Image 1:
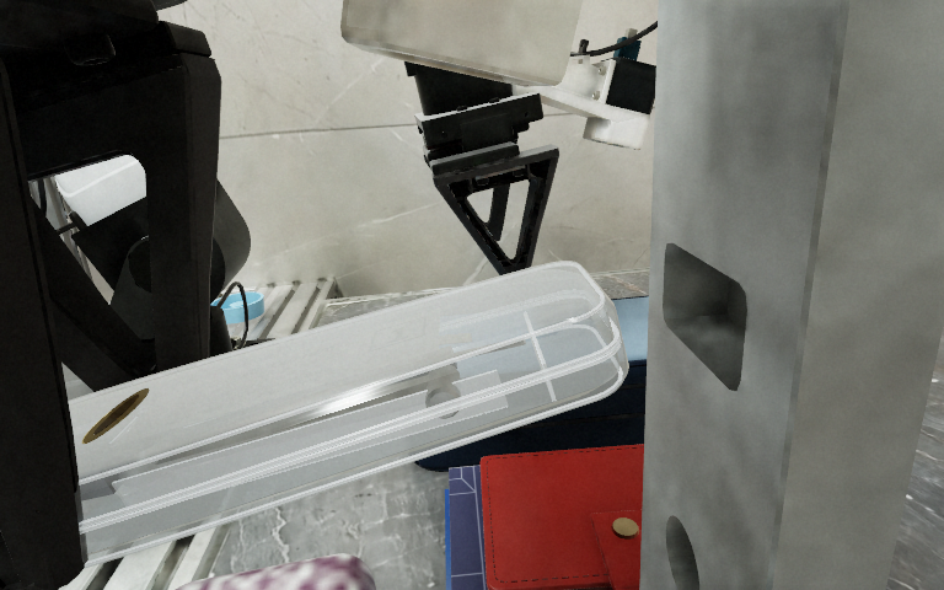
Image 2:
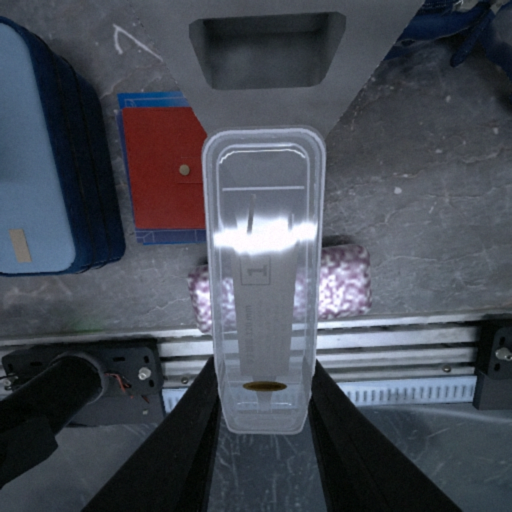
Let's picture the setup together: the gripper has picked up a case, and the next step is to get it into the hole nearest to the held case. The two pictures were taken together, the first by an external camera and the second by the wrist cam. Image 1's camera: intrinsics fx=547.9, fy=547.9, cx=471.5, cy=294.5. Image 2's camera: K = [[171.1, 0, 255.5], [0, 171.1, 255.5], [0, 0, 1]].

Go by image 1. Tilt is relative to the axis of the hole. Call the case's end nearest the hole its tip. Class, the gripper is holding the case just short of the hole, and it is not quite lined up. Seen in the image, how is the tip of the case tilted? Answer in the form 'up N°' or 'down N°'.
up 12°

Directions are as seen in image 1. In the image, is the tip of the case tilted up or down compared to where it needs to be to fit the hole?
up

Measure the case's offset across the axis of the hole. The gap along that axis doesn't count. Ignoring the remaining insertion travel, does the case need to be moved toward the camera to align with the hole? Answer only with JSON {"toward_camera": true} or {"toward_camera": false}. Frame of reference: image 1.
{"toward_camera": true}

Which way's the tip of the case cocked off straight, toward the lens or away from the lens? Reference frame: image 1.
Toward
